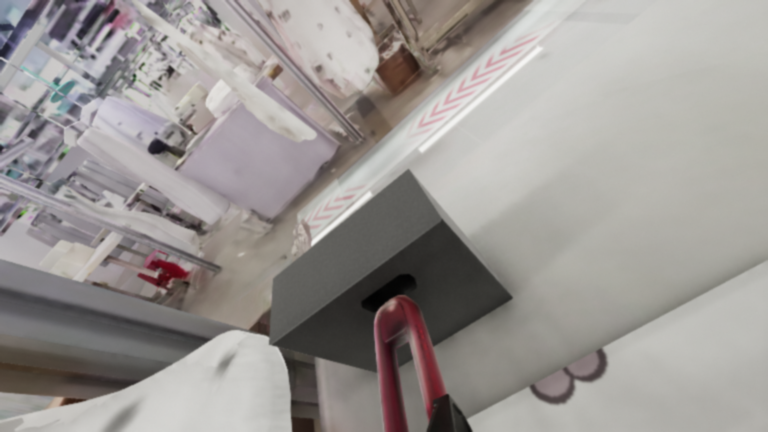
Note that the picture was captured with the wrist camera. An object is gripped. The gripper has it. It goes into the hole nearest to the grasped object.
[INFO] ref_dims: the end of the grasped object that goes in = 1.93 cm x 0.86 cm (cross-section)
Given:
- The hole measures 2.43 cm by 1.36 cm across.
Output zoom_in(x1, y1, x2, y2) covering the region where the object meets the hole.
zoom_in(290, 192, 530, 432)
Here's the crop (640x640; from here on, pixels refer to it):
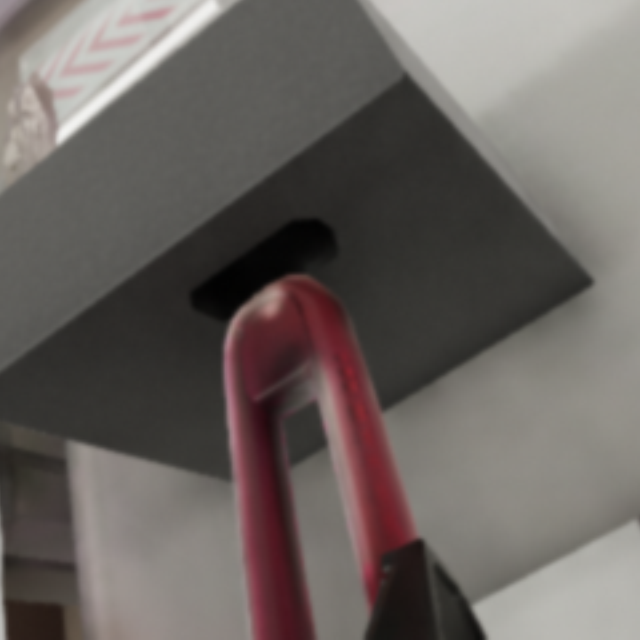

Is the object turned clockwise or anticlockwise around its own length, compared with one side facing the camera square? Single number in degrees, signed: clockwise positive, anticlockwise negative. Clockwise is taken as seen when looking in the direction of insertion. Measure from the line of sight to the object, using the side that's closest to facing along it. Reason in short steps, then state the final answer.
Across its leading end, its midline runs from (247, 310) to (307, 273)
Square to the camera, that would run from (239, 299) to (314, 284)
So it's rolled about 32° anticlockwise
=> -32

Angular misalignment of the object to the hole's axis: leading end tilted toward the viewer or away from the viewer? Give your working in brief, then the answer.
If it were straight, the object would be seen about 59° from end-on
It's seen about 53° from end-on
Its tail end leans 59 - 53 = 6° toward the viewer, so its leading end points away from the viewer
=> away

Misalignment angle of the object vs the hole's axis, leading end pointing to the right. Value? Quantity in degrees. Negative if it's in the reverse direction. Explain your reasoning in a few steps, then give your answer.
Leading end at (276, 292)
30 mm back along its center line: (318, 511)
If it were straight, that would be at (350, 512)
The difference has a component of 29.8 px to the left
At about 8.82 px/mm, that's 29.8 / 8.82 = 3.4 mm
Its tail end leans asin(3.4 / 30) = 7° that way, so its leading end points to the right
=> 7

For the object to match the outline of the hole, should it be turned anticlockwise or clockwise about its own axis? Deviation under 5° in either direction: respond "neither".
neither

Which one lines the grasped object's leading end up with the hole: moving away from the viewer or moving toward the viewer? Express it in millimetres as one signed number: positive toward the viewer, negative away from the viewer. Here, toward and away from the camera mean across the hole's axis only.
-0.2
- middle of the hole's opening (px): (267, 272)
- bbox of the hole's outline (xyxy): [190, 219, 344, 320]
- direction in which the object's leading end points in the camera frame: [-0.13, -0.57, 0.81]
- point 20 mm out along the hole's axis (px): (309, 400)
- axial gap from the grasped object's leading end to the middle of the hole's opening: 3.8 mm
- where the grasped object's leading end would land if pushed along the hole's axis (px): (269, 270)
